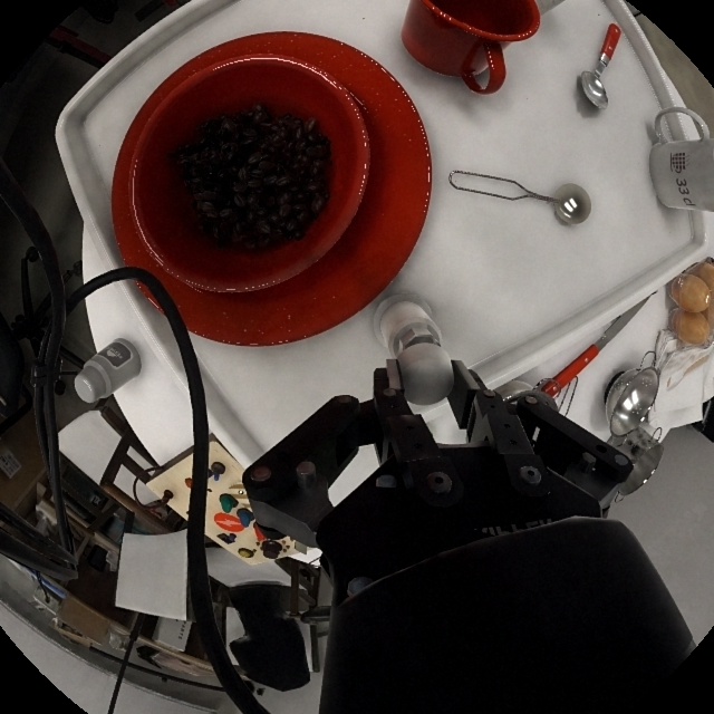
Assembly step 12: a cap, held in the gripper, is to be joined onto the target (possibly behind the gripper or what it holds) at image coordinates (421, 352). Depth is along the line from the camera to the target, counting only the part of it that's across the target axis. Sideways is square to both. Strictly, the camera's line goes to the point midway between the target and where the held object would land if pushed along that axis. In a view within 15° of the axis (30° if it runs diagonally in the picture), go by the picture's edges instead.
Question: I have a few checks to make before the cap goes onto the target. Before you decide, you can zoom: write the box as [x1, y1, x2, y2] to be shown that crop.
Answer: [340, 300, 460, 420]
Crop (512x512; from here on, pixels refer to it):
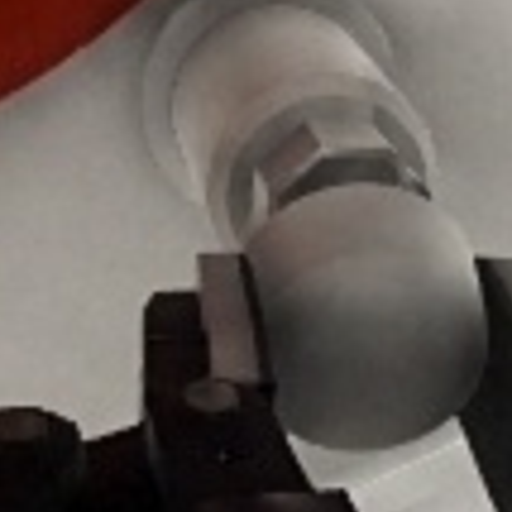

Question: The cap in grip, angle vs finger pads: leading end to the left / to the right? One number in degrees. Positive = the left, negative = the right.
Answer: 0

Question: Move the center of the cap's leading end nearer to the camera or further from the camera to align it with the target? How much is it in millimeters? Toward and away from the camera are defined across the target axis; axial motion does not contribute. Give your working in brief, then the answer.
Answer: Leading end at [354, 292], target at [347, 226]
Gap along the axis ≈ 24.8 mm
Pushed straight on, it lands at [315, 220]
Its miss has a component of 21.1 px nearer to the camera
Scale that way ≈ 6.2 px/mm
Offset = 21.1 / 6.2 = 3.4 mm
So: further, 3.4 mm

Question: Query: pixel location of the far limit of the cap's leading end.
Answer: [404, 377]

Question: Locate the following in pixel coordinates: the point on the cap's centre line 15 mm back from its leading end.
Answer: [371, 363]

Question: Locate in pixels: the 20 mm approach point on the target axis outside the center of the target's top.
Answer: [381, 282]
